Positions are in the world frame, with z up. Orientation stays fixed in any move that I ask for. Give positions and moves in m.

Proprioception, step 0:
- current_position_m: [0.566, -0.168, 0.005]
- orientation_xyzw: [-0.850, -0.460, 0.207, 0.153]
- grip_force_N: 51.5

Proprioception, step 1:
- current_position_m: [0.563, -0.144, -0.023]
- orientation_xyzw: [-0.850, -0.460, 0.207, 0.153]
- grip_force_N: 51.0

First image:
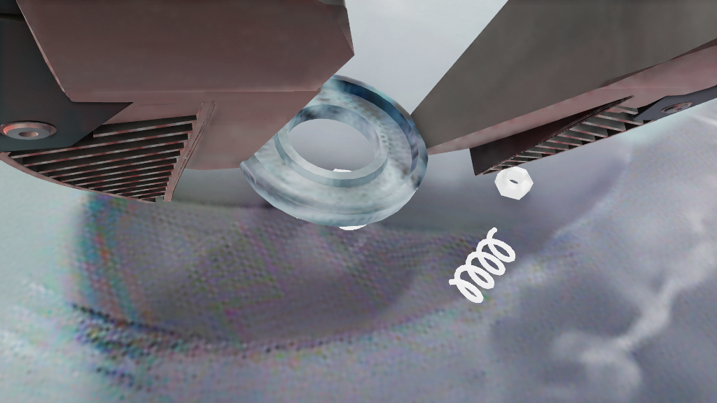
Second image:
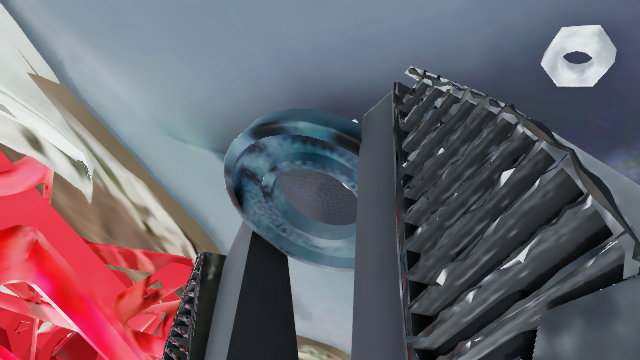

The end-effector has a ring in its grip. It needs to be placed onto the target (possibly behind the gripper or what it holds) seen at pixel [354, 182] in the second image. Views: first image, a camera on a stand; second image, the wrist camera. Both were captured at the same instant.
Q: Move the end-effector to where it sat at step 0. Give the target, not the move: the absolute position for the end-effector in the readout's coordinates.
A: [0.566, -0.168, 0.005]
